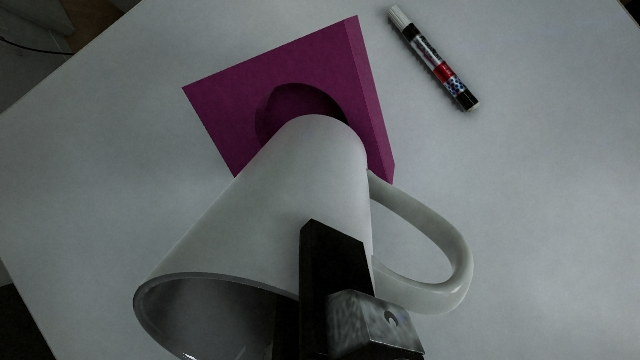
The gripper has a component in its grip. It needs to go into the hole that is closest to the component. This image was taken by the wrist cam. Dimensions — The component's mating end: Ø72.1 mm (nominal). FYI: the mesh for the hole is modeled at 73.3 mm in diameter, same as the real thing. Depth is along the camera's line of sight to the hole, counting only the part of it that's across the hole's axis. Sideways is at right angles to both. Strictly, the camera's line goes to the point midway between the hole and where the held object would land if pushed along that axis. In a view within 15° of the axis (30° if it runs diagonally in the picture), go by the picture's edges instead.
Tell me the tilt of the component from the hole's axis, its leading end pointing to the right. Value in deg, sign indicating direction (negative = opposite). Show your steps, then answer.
Leading end at [318, 160]
50 mm back along its center line: [302, 204]
If it were straight, that would be at [293, 202]
The difference has a component of 8.6 px to the right
At about 1.73 px/mm, that's 8.6 / 1.73 = 5.0 mm
Its tail end leans asin(5.0 / 50) = 6° that way, so its leading end points to the left
=> -6

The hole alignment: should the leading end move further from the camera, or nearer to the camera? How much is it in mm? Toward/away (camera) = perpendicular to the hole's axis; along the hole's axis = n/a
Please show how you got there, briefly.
Leading end at [318, 160], hole at [300, 134]
Gap along the axis ≈ 6.6 mm
Pushed straight in, it lands at [320, 155]
Its miss has a component of 5.6 px further from the camera
Scale that way ≈ 1.15 px/mm
Offset = 5.6 / 1.15 = 4.9 mm
=> 4.9 mm nearer

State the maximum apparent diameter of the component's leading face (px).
97

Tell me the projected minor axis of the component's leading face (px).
82

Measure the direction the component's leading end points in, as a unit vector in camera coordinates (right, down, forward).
[0.17, -0.57, 0.80]

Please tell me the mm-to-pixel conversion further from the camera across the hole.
1.2

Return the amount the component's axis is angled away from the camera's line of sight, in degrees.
33

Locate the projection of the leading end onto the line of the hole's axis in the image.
[297, 138]
